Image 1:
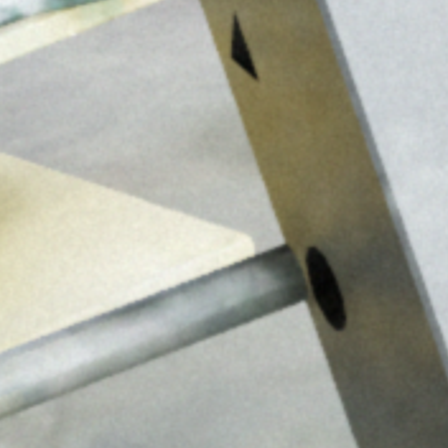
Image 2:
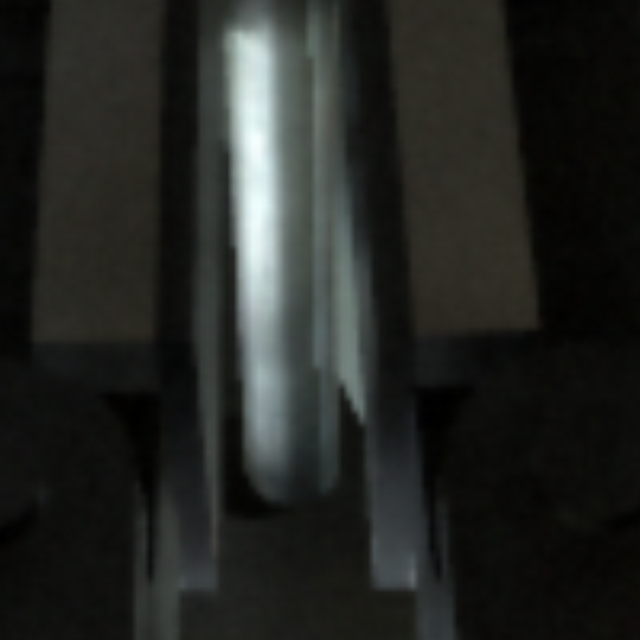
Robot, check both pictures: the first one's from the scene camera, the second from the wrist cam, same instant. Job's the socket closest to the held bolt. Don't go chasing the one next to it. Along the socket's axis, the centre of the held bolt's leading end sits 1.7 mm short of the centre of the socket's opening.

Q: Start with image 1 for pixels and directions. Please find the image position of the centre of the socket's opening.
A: (325, 289)
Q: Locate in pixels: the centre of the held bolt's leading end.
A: (294, 272)
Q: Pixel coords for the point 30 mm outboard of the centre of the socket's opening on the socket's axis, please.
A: (22, 401)
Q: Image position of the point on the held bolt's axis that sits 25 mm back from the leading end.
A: (45, 368)
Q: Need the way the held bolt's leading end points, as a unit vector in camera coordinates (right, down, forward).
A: [0.91, -0.36, 0.21]
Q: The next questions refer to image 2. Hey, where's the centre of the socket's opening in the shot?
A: (252, 465)
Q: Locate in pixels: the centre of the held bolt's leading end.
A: (292, 468)
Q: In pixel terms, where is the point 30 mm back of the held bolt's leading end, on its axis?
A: (281, 137)
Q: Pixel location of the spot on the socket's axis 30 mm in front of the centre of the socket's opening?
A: (233, 145)
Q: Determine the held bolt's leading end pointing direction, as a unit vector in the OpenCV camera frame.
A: [0.05, 0.76, 0.64]
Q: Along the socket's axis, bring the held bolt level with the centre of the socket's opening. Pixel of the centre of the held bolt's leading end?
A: (293, 485)
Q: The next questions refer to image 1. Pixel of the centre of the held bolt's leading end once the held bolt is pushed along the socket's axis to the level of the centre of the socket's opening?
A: (311, 266)
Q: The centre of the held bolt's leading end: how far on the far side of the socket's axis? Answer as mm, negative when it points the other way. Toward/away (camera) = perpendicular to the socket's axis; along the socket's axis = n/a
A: 1.7
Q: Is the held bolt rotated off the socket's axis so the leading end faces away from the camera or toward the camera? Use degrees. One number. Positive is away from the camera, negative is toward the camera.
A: -0.7
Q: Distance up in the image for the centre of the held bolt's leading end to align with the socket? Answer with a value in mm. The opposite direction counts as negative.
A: -2.5
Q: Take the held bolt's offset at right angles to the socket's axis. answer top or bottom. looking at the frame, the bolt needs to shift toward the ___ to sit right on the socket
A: bottom
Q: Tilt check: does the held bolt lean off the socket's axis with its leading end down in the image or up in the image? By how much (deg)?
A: Up, 0.8°
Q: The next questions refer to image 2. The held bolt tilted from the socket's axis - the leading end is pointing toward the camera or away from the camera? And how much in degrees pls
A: Toward, 1.0°
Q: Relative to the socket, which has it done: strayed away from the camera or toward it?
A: toward
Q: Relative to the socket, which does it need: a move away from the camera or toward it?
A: away
